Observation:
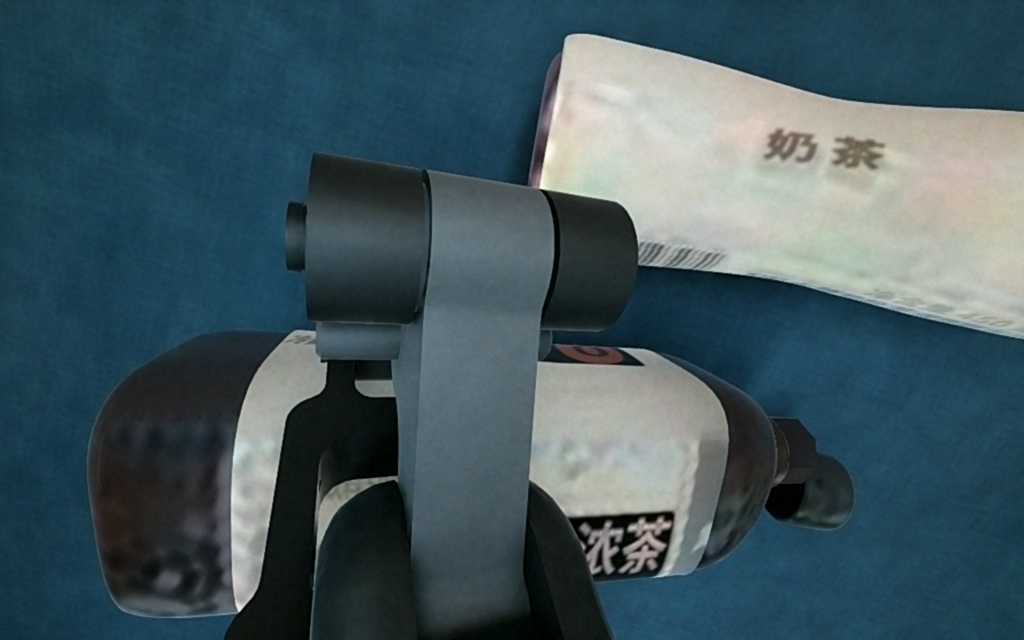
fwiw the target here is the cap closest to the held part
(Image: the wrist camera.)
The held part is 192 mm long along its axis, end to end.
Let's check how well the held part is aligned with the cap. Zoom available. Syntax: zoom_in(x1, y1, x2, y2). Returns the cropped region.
zoom_in(610, 280, 960, 630)
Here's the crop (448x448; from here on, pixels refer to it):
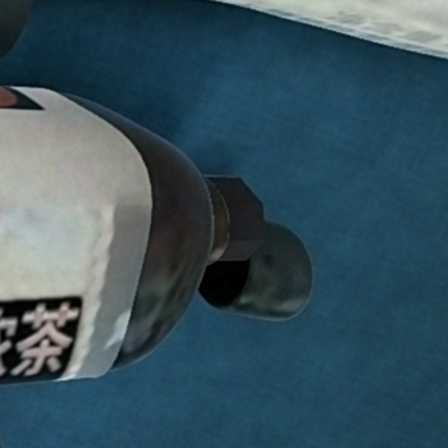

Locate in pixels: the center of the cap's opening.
(218, 258)

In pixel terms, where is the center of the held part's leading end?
(228, 216)

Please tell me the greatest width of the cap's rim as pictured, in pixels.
89 px

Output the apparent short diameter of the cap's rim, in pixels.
56 px

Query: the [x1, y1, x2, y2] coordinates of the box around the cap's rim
[192, 214, 248, 303]

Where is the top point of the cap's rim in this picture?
(222, 214)

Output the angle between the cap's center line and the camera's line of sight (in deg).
56°

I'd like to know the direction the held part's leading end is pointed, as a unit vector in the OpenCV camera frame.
[0.97, 0.06, 0.24]

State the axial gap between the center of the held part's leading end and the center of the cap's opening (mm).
4.6 mm

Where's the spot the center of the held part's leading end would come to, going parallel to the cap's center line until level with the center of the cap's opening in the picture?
(244, 219)

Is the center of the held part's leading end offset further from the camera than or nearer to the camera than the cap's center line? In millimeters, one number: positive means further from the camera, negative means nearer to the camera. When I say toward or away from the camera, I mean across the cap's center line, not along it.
-9.5

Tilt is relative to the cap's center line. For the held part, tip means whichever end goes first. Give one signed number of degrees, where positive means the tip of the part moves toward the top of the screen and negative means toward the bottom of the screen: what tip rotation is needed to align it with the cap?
-11

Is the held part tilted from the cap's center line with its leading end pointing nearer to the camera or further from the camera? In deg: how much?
Further, 12°

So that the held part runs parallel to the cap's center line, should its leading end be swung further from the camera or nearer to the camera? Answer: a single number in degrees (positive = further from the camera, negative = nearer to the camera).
-12
